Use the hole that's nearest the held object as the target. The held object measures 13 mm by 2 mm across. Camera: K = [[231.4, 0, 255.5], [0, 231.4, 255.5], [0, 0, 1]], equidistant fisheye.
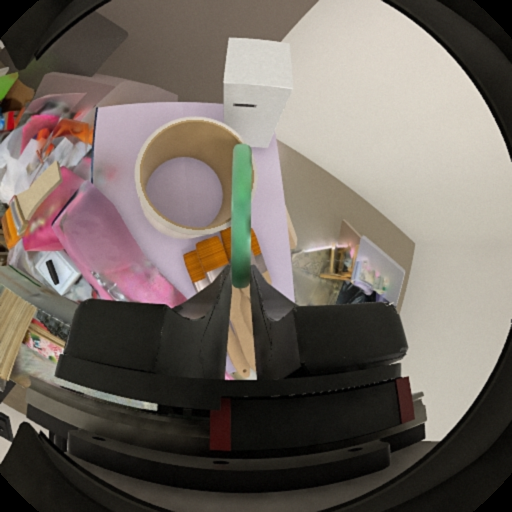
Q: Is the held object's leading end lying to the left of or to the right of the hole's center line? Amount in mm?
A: 0.4 mm left

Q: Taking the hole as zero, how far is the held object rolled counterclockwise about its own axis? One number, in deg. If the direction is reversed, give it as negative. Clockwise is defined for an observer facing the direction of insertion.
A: -4

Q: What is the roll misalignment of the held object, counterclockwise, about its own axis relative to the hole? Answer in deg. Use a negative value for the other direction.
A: -4

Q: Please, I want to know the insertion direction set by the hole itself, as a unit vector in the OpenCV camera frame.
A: [0.02, -1.00, -0.04]

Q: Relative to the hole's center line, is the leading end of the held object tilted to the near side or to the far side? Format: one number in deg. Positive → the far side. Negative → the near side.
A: -2

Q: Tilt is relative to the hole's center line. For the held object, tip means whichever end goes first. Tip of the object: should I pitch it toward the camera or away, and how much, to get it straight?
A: Away, 2°

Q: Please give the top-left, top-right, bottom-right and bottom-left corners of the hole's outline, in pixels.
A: (235, 103), (254, 104), (254, 107), (235, 106)

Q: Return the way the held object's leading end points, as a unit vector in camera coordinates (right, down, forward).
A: [0.01, -1.00, -0.06]

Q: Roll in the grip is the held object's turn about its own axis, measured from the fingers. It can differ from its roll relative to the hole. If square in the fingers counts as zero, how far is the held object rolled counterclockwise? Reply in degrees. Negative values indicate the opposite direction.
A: -9

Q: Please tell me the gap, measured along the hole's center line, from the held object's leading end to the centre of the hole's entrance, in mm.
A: 34.3

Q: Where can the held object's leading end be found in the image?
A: (242, 144)

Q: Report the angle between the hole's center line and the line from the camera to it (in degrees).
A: 55

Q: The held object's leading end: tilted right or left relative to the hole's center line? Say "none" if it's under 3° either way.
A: none

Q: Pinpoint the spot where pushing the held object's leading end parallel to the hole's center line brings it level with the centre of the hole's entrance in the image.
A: (244, 105)

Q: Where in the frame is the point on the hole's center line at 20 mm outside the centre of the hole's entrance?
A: (243, 127)

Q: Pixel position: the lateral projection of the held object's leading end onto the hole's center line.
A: (243, 144)

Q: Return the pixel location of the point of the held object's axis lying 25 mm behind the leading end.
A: (241, 177)
